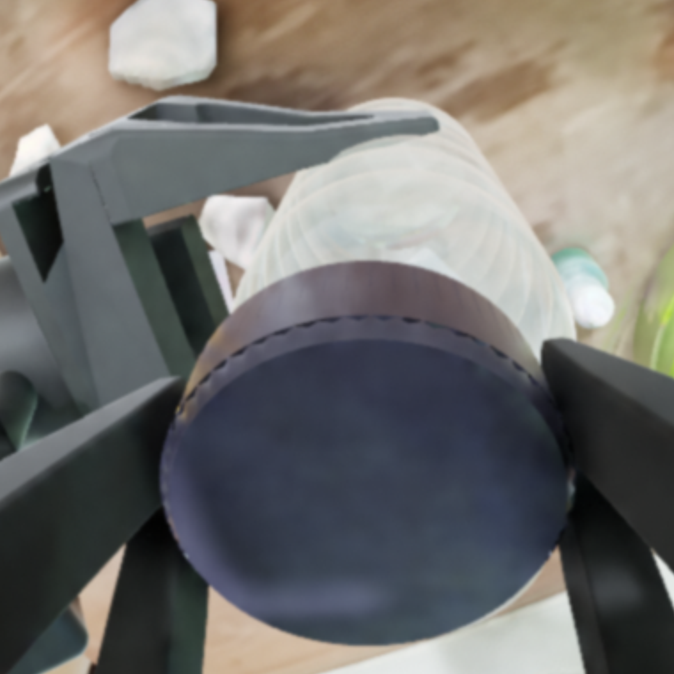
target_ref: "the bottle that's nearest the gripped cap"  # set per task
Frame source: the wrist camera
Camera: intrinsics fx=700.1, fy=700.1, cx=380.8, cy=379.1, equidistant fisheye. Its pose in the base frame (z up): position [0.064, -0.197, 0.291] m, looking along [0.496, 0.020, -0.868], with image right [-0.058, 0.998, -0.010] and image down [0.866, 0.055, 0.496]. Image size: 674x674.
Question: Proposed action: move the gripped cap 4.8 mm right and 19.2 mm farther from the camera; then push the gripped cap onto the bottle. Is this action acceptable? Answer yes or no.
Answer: Yes. It's already straight, so go ahead.
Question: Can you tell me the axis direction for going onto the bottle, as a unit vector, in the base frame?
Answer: [0.00, 0.00, -1.00]
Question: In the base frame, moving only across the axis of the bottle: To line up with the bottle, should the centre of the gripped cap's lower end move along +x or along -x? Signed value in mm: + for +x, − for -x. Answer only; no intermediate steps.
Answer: 18.9
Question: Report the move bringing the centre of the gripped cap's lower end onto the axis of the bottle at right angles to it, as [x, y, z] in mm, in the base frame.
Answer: [18.9, 6.0, 0.0]
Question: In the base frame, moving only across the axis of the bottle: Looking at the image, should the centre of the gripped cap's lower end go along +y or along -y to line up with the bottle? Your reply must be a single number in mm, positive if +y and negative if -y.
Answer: 6.0
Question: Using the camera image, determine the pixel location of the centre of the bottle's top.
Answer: (409, 546)
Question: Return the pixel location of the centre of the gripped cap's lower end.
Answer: (367, 433)
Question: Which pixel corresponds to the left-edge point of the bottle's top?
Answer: (263, 544)
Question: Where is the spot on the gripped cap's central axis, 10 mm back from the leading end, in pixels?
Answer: (368, 492)
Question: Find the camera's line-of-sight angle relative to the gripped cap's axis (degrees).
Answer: 34
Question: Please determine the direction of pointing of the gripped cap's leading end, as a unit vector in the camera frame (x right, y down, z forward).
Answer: [-0.02, -0.49, 0.87]
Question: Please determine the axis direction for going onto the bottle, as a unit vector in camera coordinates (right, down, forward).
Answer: [0.01, -0.50, 0.87]
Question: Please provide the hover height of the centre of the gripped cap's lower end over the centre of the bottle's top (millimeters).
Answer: 3.0
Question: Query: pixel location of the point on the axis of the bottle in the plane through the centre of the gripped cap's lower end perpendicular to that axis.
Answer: (409, 563)
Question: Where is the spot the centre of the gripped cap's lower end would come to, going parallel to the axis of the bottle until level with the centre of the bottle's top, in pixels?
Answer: (368, 418)
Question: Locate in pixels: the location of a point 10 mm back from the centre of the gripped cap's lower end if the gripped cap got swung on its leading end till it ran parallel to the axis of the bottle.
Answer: (364, 493)
